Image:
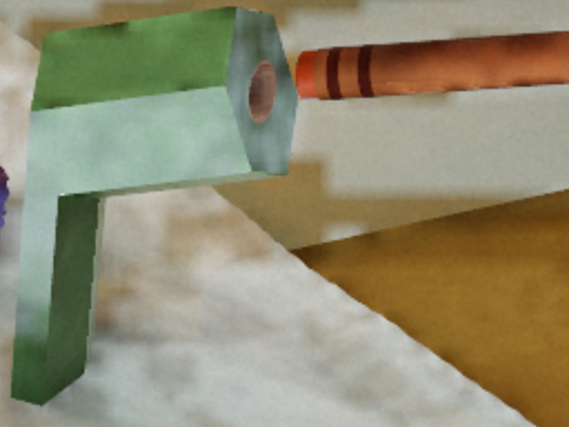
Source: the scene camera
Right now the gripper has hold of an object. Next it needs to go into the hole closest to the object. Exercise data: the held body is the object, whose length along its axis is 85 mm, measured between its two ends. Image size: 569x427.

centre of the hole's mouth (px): [262, 91]
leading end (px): [300, 75]
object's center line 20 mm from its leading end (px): [426, 66]
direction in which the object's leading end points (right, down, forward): [-0.97, 0.06, 0.24]
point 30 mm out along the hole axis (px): [441, 68]
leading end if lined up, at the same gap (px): [300, 86]
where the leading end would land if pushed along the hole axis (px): [261, 80]
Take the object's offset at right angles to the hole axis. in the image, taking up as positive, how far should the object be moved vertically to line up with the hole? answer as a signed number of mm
-1.7 mm
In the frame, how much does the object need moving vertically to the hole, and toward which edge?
1.7 mm, toward the bottom edge
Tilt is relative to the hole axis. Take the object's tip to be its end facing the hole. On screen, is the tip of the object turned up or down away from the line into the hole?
up
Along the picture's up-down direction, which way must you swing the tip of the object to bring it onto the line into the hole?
Downward
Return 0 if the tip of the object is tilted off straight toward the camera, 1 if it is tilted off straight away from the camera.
0
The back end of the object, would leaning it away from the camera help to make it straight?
No
